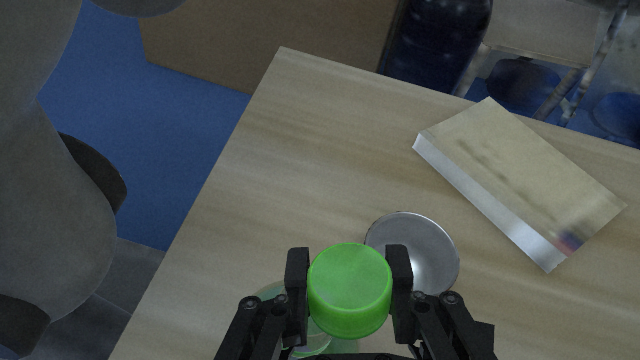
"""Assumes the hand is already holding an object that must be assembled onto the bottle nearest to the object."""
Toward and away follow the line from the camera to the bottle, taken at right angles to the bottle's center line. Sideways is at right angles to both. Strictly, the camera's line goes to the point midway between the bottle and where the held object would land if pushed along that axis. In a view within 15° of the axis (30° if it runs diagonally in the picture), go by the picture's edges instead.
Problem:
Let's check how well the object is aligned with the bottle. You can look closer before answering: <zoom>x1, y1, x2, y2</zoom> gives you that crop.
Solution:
<zoom>270, 160, 470, 360</zoom>
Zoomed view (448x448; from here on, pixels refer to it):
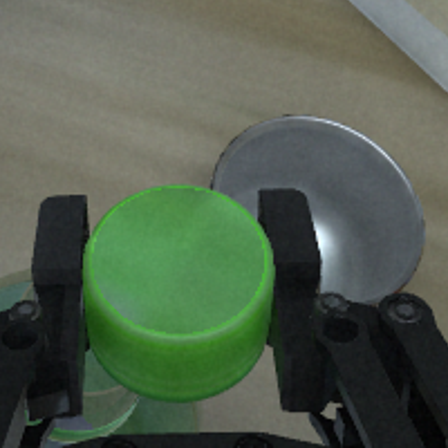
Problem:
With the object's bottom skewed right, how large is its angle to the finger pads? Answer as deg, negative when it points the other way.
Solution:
0
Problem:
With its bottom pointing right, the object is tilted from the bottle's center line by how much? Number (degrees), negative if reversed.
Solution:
14
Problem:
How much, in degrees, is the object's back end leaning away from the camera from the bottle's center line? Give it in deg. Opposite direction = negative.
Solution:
4
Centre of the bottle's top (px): (88, 327)
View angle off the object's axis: 31 degrees
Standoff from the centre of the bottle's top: 6.7 mm
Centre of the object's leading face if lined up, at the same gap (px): (92, 312)
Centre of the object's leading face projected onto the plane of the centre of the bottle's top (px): (169, 331)
